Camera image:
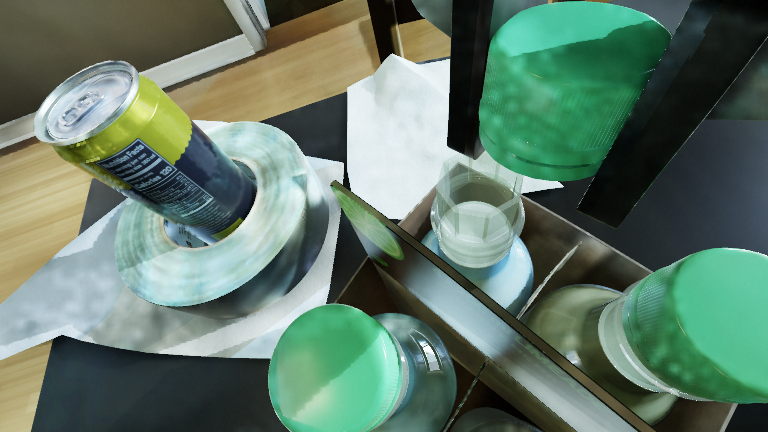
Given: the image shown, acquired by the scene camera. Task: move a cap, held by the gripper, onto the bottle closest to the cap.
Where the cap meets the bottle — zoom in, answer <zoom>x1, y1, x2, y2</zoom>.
<zoom>350, 0, 700, 350</zoom>
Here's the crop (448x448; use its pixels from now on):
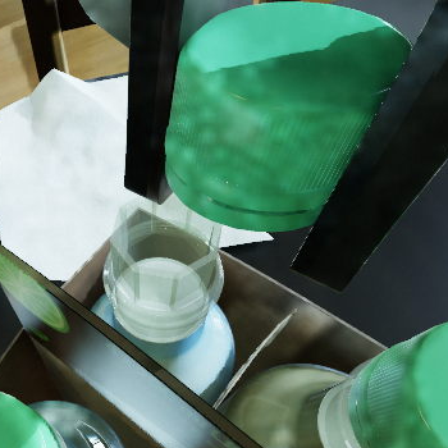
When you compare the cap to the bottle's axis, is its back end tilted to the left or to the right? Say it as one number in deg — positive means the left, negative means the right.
-1
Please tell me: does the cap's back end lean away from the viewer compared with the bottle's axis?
yes
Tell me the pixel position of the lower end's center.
(251, 170)
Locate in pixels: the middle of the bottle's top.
(165, 230)
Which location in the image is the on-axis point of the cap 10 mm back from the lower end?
(271, 110)
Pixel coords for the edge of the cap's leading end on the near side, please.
(243, 231)
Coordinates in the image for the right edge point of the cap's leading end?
(347, 183)
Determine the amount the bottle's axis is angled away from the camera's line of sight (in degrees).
33
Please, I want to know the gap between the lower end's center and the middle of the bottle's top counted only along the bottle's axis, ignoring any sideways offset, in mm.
16.0
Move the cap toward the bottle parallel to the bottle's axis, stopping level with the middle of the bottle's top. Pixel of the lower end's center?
(231, 229)
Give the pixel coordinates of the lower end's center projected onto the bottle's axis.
(170, 174)
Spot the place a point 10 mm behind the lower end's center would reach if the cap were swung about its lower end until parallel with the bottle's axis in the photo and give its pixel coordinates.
(269, 119)
